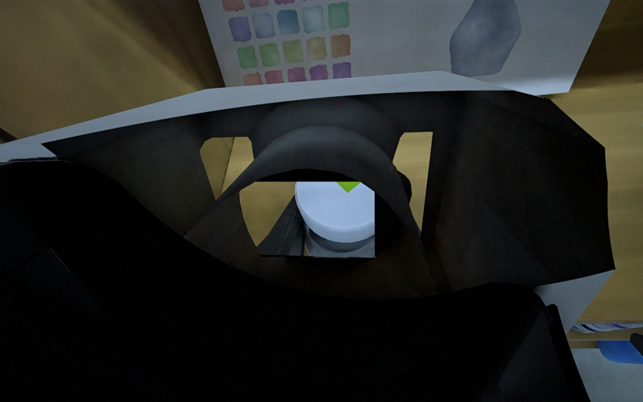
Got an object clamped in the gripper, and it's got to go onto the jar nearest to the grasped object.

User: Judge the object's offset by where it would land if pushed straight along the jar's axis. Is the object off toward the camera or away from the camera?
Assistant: away from the camera

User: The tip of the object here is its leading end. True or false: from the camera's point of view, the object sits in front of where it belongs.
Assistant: False

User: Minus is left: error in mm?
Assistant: 3 mm
